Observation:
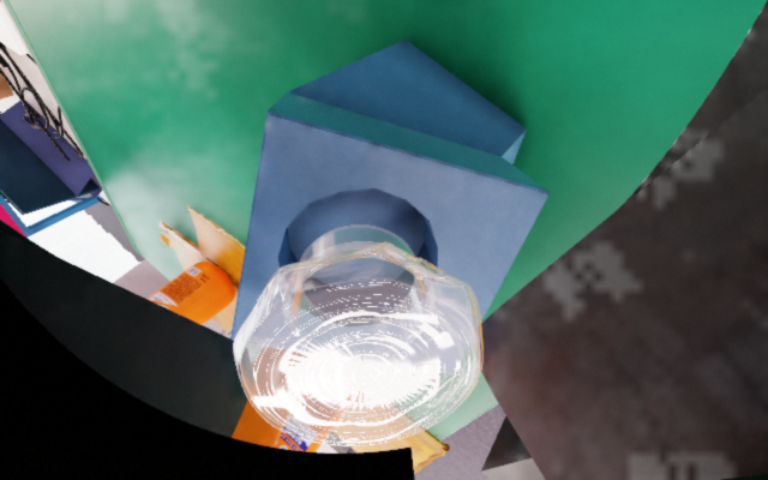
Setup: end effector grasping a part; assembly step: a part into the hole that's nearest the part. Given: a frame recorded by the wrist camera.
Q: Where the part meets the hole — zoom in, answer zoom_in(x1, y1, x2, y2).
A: zoom_in(210, 130, 510, 430)
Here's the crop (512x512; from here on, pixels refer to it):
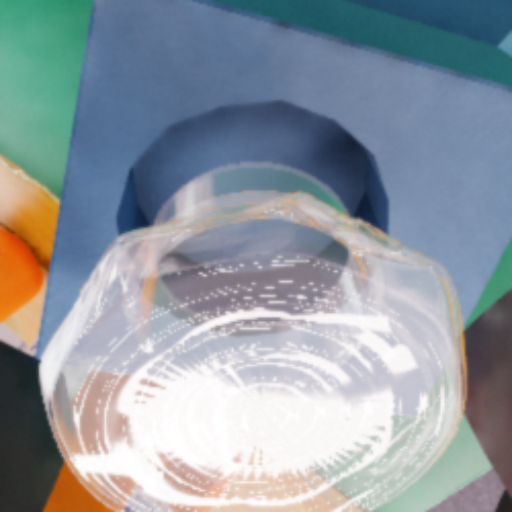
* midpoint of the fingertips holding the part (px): (258, 382)
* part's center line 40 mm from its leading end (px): (264, 413)
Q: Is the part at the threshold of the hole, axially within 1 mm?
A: no
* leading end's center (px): (253, 252)
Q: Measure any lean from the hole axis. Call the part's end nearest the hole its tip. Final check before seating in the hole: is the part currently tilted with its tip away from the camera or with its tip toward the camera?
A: It is tilted with its tip 3.0° toward the camera.
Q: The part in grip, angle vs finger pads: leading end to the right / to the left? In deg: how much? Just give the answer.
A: left, 1.0°
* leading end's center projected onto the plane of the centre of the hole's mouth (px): (252, 230)
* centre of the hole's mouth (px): (256, 230)
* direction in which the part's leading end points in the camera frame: [-0.10, -0.51, 0.85]
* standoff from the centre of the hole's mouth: 8.2 mm
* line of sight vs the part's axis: 36.7°
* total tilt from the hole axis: 3.0°
